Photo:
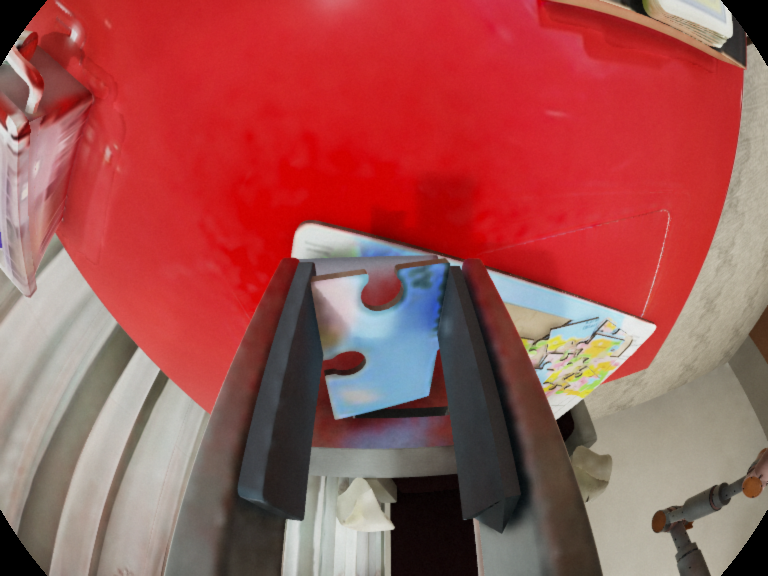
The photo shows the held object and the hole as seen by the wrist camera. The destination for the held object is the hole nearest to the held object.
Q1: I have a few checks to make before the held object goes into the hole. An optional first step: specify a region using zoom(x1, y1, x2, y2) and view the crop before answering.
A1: zoom(250, 230, 480, 460)
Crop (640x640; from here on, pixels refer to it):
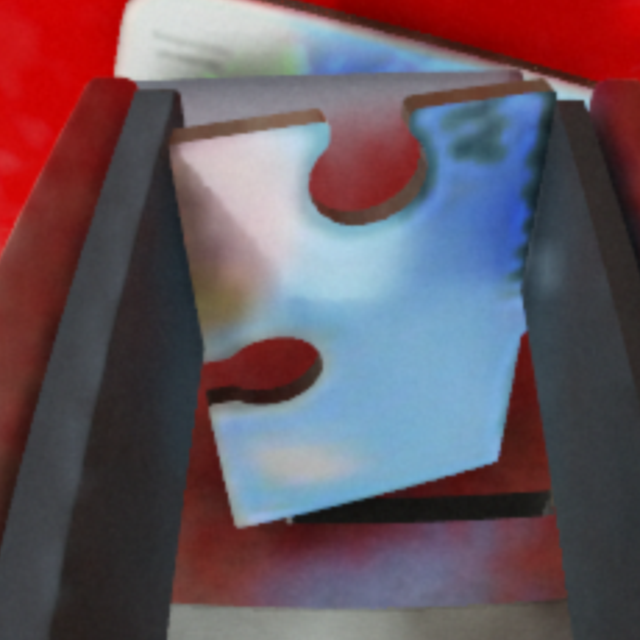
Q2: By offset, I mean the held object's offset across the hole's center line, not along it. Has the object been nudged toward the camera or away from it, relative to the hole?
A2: Toward it
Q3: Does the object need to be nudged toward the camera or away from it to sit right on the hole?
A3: Away from it
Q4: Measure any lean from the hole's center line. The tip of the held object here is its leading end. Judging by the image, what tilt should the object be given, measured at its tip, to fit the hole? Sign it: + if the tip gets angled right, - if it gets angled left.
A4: 3°
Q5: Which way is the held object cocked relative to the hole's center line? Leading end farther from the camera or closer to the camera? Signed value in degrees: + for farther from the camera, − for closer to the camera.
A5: -4
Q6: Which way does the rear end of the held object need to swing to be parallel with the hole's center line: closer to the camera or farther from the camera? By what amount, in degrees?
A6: closer, 4°
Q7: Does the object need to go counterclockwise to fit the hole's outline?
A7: No
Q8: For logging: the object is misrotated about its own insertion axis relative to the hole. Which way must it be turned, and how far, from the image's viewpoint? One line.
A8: clockwise 16 degrees
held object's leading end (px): (364, 494)
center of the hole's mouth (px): (419, 509)
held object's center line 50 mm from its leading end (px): (378, 107)
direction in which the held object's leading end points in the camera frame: [-0.02, 0.80, 0.60]
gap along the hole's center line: 7.4 mm
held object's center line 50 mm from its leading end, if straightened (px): (338, 134)
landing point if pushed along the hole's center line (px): (367, 522)
